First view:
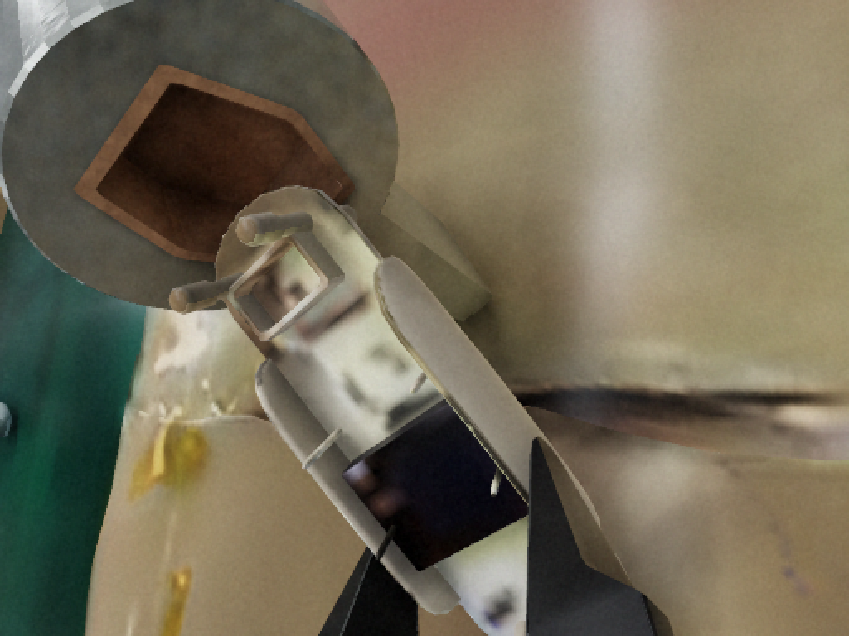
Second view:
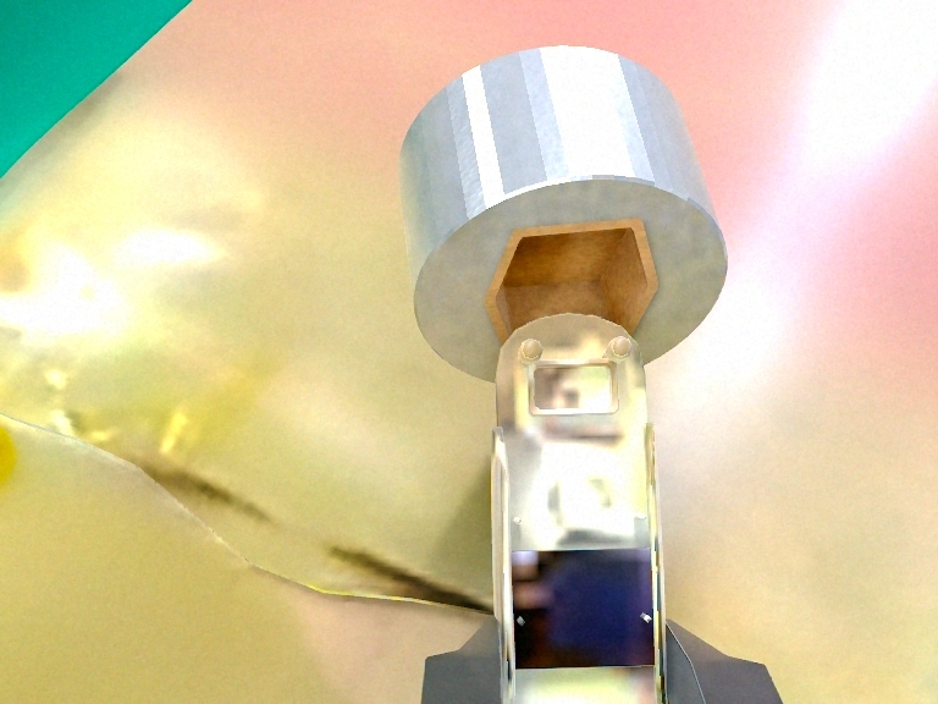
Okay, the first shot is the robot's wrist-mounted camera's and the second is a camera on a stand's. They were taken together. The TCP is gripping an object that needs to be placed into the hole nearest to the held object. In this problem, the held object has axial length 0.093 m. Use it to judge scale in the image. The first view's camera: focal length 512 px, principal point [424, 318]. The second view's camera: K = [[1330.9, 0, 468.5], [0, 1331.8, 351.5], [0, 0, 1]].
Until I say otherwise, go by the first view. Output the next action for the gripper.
Tilt the object's tail end 16° to the left and 29° nearer to the camera, pivoting on its leading end. Shift the object 2.0 mm nearer to the camera. Then guide it straight in.
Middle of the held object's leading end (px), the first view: [242, 211]
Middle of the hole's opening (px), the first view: [233, 189]
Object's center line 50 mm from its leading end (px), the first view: [429, 448]
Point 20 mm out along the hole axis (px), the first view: [268, 273]
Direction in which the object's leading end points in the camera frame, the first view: [-0.62, -0.79, -0.02]
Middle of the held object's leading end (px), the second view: [567, 313]
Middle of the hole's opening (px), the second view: [571, 293]
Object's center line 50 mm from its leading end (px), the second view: [577, 580]
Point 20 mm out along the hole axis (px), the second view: [590, 375]
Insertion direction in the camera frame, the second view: [-0.12, -0.77, 0.62]
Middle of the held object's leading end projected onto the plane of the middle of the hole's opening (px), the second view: [564, 299]
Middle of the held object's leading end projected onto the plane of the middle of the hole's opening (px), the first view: [237, 198]
